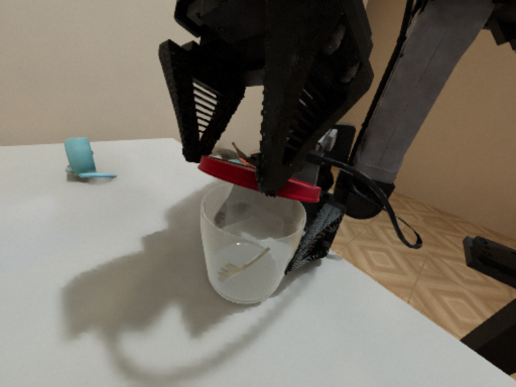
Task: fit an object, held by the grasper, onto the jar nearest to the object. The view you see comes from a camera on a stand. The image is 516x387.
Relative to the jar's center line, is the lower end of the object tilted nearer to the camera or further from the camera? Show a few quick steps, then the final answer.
Lower end at (258, 183)
10 mm back along its center line: (262, 171)
If it were straight, that would be at (260, 171)
The difference has a component of 1.6 px further from the camera
At about 0.47 px/mm, that's 1.6 / 0.47 = 3.4 mm
Its top leans asin(3.4 / 10) = 20° that way, so its lower end points nearer to the camera
Answer: nearer
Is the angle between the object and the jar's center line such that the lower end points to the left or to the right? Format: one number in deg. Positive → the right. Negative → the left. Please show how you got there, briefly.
Lower end at (258, 183)
10 mm back along its center line: (262, 171)
If it were straight, that would be at (260, 171)
The difference has a component of 1.4 px to the right
At about 1.23 px/mm, that's 1.4 / 1.23 = 1.1 mm
Its top leans asin(1.1 / 10) = 6° that way, so its lower end points to the left
Answer: -6
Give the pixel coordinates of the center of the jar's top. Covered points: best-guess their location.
(255, 204)
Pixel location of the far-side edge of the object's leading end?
(257, 178)
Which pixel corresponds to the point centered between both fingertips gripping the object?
(223, 174)
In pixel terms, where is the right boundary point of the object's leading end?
(316, 198)
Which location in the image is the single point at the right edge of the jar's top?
(306, 211)
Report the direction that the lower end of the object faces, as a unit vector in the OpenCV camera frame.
[-0.27, 0.95, 0.15]
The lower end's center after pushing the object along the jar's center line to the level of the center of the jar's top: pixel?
(255, 204)
